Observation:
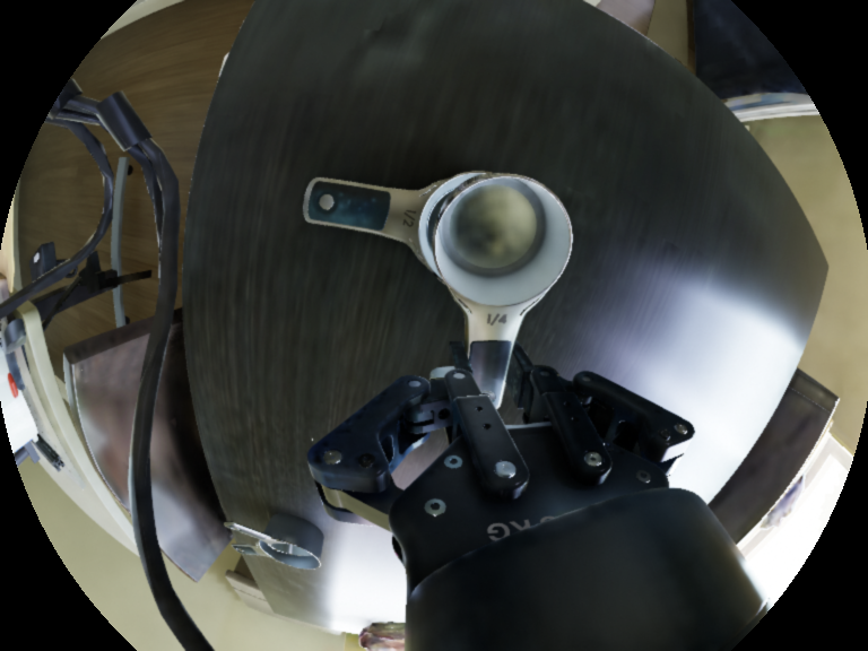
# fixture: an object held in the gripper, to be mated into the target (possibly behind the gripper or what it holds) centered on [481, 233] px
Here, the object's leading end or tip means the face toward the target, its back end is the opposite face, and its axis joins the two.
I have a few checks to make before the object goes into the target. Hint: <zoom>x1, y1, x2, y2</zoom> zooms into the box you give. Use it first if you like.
<zoom>320, 60, 600, 340</zoom>
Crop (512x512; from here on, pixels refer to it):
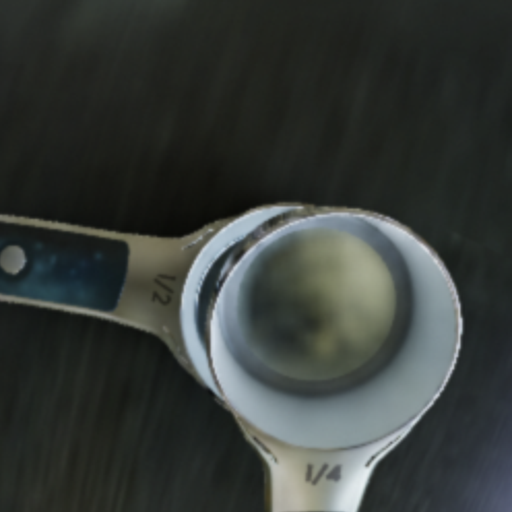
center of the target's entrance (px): [294, 317]
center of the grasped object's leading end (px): [317, 306]
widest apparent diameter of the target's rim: 218 px
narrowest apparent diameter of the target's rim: 215 px
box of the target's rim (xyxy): [182, 207, 399, 424]
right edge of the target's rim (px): [400, 322]
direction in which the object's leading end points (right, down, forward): [-0.01, -0.58, 0.81]

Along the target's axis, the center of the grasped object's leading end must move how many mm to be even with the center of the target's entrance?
Hard to tell when looking along the axis: probably 23 to 42 mm. A look from the side would help.
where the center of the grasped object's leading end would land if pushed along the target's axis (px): [298, 302]

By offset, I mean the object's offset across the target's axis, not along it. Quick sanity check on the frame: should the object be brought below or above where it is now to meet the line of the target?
Below

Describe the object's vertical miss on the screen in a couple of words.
Too far up

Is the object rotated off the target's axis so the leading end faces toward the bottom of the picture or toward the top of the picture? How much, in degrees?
up, 15°

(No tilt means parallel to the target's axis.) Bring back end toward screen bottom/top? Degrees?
Toward screen top, 15°

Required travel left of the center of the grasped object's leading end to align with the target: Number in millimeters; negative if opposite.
1

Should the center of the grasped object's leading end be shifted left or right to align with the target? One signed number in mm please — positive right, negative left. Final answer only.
-1
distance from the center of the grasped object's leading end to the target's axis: 5 mm
